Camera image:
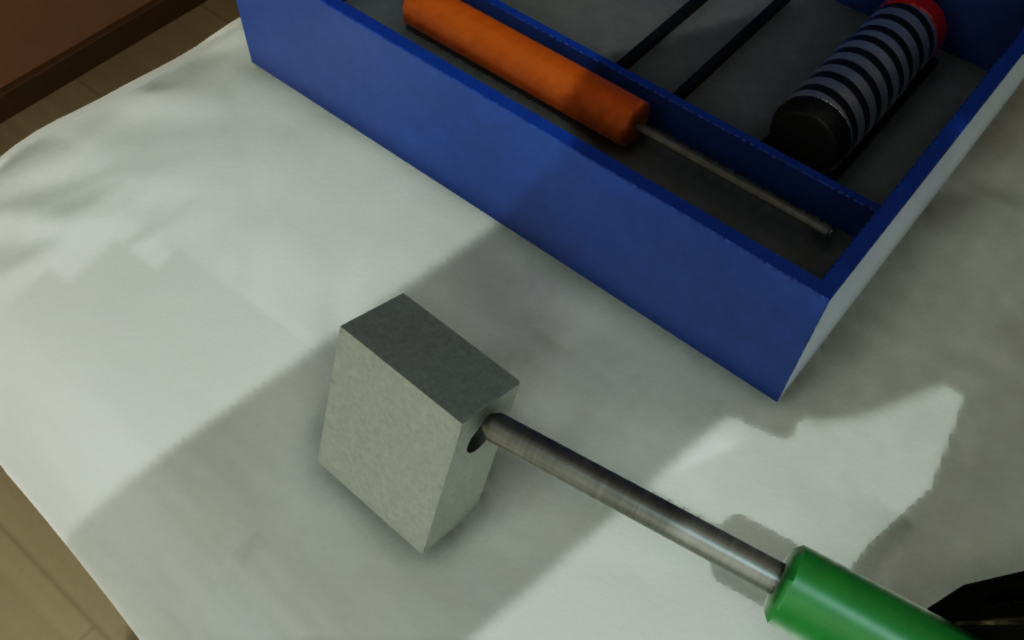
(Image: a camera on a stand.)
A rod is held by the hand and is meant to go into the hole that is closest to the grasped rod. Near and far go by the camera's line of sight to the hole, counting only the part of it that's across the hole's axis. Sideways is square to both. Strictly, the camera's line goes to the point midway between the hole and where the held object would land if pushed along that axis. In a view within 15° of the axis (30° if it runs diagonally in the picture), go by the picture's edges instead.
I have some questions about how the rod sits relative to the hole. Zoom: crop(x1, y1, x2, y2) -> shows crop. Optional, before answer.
crop(390, 360, 610, 580)
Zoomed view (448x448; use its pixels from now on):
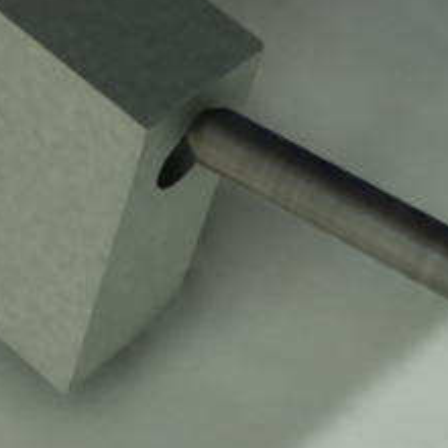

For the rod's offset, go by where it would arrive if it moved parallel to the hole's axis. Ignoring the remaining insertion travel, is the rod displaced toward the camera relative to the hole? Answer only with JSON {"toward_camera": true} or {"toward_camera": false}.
{"toward_camera": true}

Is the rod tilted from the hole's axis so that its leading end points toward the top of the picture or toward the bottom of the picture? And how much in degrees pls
10° down

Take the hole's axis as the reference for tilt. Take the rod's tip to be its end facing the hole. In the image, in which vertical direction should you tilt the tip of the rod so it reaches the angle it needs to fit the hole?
Up

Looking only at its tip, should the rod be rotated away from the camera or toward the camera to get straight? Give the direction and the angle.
Away from the camera, 5°

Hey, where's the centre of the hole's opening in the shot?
(185, 155)

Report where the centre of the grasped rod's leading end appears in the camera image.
(194, 125)

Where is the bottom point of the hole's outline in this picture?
(159, 188)

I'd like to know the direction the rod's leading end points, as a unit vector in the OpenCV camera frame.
[-0.86, -0.43, 0.26]

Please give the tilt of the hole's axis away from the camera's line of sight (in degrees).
72

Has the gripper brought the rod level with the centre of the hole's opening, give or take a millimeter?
Yes

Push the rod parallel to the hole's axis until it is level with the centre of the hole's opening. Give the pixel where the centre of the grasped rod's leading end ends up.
(190, 122)

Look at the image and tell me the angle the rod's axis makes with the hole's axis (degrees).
11
